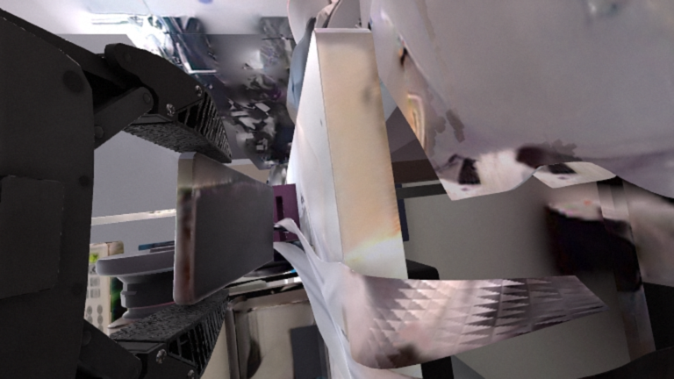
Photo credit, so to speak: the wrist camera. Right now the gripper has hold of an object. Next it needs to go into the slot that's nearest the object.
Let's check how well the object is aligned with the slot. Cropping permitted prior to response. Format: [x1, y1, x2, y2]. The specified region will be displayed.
[150, 110, 350, 310]
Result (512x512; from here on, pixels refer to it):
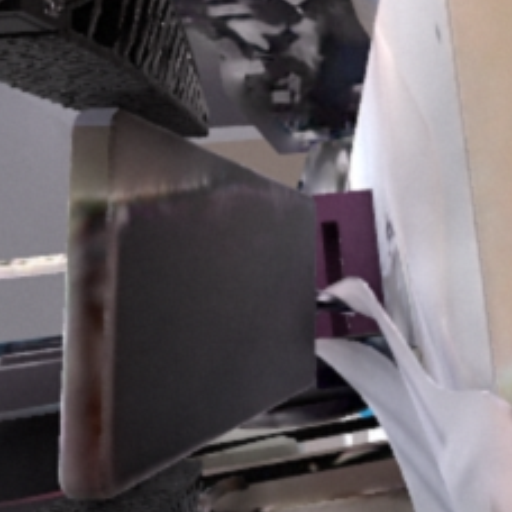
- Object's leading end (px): (305, 290)
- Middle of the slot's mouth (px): (335, 279)
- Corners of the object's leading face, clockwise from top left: (295, 202), (316, 202), (316, 379), (294, 380)
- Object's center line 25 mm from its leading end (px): (289, 290)
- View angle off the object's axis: 13.9 degrees
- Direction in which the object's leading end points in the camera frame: [0.03, 0.10, 0.99]
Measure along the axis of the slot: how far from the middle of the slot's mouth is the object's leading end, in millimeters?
Hard to tell when looking along the axis: roughly 148 to 201 mm. A side view would help.
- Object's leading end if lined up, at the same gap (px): (341, 274)
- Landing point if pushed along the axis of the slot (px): (313, 290)
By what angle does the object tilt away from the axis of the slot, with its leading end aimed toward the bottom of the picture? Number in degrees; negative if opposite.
-0.6
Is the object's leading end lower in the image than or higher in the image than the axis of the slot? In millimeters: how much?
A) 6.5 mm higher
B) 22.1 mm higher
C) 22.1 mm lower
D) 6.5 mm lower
D
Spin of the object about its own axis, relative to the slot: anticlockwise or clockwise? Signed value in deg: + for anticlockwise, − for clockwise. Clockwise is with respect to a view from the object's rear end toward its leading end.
-6.0
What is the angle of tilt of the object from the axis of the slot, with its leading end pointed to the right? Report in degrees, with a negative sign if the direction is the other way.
12.6
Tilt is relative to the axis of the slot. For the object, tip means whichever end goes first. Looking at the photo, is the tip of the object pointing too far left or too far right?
It's pointing too far right.
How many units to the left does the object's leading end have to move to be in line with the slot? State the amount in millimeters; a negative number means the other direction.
-14.1
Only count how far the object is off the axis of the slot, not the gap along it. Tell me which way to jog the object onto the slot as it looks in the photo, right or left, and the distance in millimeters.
Right, 14.1 millimeters
